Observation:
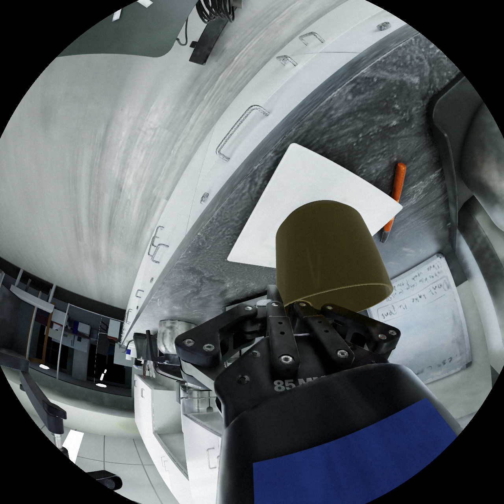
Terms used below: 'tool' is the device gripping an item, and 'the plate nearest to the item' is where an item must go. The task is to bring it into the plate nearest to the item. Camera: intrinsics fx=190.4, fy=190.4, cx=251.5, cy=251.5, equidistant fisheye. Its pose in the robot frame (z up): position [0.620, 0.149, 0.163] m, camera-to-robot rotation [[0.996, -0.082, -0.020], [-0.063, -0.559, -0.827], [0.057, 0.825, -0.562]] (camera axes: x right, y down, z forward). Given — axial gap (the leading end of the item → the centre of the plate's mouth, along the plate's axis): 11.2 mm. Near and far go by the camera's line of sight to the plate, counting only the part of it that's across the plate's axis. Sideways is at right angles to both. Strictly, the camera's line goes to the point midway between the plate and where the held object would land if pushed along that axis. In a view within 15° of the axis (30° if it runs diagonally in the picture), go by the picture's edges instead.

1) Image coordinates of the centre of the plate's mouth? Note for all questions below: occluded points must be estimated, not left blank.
(319, 231)
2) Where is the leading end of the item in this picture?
(318, 225)
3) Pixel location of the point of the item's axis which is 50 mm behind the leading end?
(327, 265)
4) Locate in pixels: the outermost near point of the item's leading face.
(309, 201)
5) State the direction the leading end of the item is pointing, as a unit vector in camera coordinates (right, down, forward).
[-0.01, -0.84, 0.53]
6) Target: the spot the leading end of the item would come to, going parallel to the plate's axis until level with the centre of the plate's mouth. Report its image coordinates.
(315, 218)
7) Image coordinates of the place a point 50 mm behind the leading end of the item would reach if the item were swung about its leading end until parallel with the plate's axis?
(330, 264)
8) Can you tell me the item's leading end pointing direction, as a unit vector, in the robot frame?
[0.05, 0.03, -1.00]
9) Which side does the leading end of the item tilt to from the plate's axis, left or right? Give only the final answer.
right
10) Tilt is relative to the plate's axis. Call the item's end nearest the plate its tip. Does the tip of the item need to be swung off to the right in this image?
No.
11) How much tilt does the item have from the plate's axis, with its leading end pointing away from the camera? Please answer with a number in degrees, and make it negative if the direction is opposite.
0
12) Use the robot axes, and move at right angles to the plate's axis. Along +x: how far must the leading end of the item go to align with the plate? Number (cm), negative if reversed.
1.02
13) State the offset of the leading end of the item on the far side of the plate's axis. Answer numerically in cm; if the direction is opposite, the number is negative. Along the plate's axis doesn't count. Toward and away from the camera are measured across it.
-2.68
